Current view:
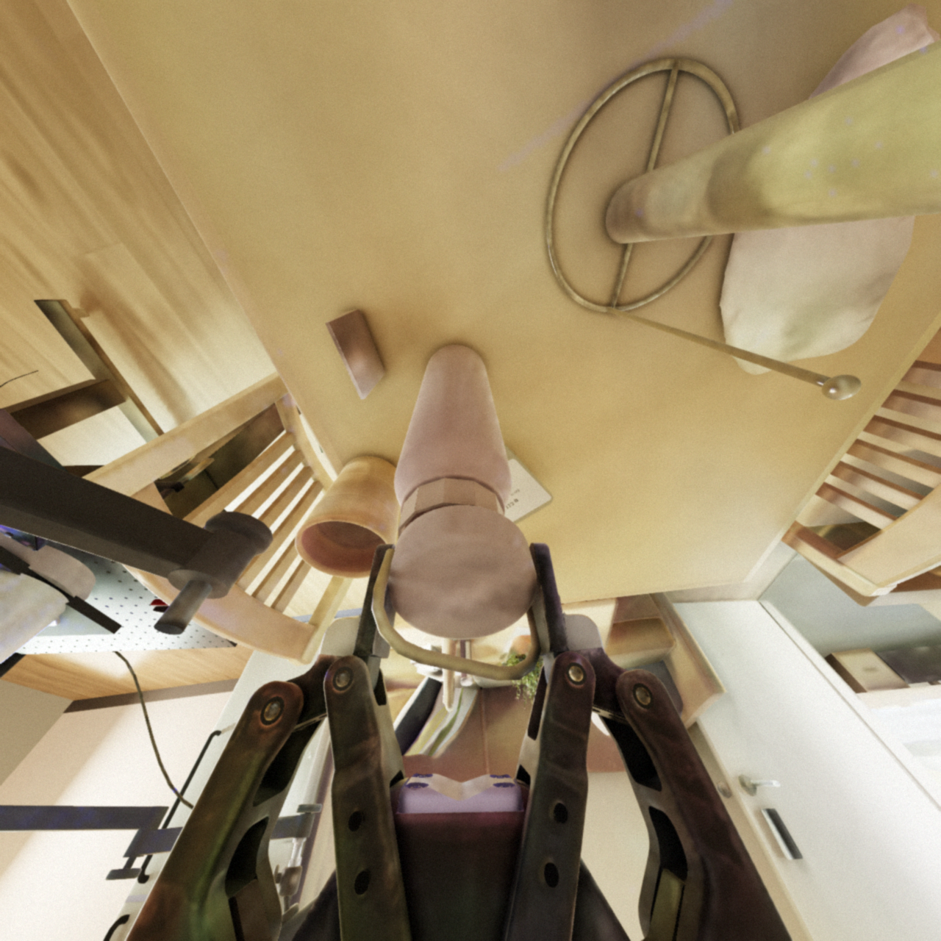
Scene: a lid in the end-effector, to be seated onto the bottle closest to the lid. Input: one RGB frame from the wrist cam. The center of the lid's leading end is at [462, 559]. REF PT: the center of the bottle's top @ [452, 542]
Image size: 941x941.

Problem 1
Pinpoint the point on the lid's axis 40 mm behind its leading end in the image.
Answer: [461, 652]

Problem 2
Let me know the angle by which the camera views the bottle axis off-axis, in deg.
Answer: 51 deg

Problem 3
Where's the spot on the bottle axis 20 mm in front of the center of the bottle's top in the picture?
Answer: [451, 580]

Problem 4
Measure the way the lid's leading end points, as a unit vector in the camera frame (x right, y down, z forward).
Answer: [-0.02, -0.47, 0.88]

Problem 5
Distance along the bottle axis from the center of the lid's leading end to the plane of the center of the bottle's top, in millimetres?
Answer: 11.5 mm

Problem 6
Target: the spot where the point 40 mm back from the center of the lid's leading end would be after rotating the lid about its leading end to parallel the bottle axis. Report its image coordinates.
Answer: [463, 661]

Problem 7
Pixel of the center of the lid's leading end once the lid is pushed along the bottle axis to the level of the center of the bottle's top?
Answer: [462, 539]

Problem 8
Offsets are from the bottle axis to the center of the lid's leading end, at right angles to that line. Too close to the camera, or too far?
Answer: Too close.

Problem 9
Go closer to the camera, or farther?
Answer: Farther.

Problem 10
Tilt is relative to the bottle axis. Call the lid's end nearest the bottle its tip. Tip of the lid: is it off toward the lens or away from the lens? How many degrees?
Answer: Away from the lens, 9°

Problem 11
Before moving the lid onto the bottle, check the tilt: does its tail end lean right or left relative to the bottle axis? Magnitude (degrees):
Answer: Left, 1 deg

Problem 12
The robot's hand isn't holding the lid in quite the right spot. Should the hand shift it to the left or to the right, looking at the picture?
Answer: It should shift it to the left.

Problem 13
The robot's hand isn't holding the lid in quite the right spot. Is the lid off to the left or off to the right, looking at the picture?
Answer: It's off to the right.
